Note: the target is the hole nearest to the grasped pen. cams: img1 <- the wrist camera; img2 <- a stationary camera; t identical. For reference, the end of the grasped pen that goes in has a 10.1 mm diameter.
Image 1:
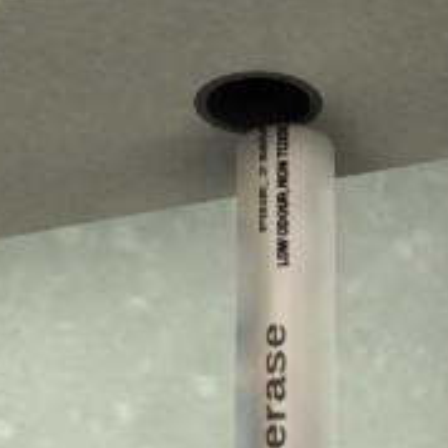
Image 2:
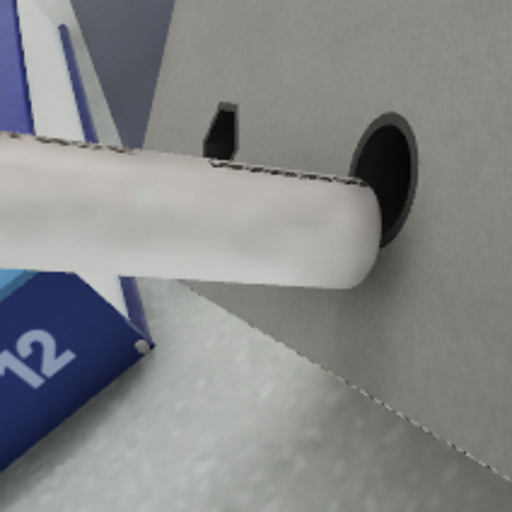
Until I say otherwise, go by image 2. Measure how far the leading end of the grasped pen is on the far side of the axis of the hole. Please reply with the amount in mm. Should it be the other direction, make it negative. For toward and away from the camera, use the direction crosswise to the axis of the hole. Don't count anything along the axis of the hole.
-1

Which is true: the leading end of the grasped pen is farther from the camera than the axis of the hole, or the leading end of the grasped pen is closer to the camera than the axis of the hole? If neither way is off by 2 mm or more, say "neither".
neither
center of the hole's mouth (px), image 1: (258, 104)
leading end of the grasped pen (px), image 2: (357, 233)
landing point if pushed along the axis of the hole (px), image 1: (285, 125)
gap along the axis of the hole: 2 mm
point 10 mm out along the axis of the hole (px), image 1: (257, 191)
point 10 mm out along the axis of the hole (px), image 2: (288, 165)
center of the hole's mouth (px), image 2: (380, 179)

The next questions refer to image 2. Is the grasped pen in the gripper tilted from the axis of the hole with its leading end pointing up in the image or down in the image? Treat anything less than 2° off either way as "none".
none
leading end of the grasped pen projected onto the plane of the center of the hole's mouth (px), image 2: (375, 235)

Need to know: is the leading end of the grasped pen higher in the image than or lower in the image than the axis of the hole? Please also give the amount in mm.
5 mm lower

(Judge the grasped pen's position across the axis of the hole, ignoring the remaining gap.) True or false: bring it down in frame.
False
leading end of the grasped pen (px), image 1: (285, 142)
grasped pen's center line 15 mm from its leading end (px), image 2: (206, 218)
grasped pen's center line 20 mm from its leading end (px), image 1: (285, 319)

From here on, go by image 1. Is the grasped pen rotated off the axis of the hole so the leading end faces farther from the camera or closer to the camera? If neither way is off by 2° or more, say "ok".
ok

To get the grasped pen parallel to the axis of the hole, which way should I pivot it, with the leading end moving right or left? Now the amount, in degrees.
0°
